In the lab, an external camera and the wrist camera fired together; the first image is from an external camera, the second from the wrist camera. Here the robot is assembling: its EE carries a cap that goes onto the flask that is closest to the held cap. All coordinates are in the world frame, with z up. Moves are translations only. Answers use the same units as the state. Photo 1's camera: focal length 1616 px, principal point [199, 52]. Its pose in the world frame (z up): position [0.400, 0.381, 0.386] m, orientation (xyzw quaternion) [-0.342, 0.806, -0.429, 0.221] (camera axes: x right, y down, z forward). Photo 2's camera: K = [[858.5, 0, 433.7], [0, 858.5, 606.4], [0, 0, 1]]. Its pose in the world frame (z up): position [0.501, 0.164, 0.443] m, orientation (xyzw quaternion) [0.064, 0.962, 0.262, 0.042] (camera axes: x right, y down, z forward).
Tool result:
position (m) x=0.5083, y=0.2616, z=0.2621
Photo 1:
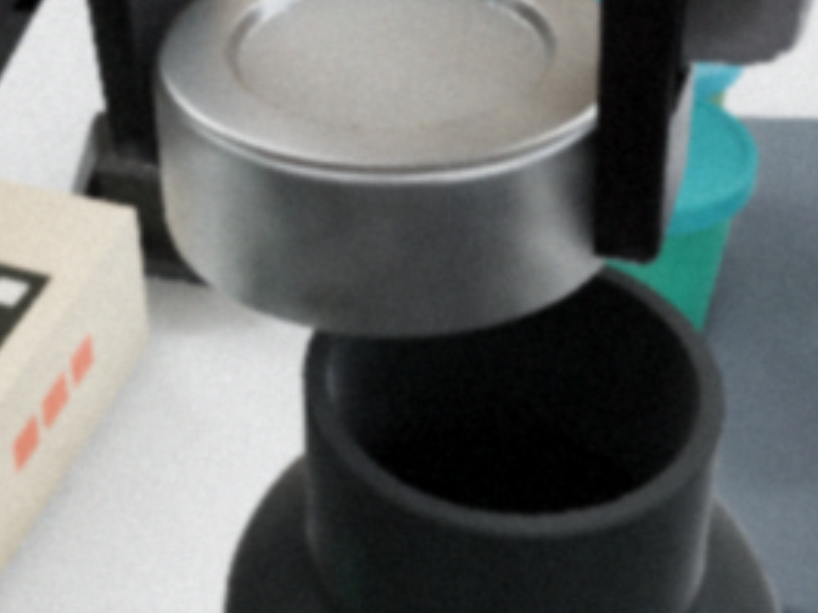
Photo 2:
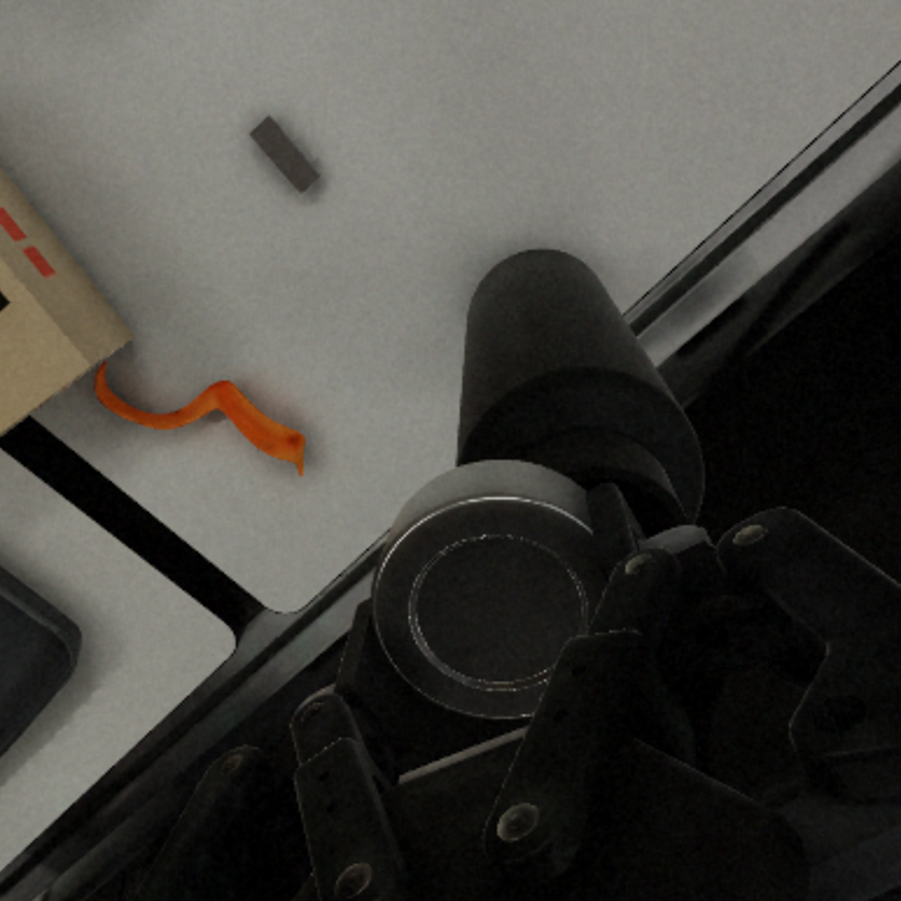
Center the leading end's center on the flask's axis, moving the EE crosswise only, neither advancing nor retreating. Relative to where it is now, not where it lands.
x=-0.0229, y=0.0048, z=0.0000
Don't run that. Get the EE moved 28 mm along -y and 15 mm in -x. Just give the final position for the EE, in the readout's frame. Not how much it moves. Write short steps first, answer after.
Now at x=0.5083, y=0.2616, z=0.2621
Move by x=-0.0150, y=-0.0280, z=0.0000
x: 0.5083 - 0.0150 = 0.4933
y: 0.2616 - 0.0280 = 0.2336
z: 0.2621 + 0.0000 = 0.2621
So: x=0.4933, y=0.2336, z=0.2621
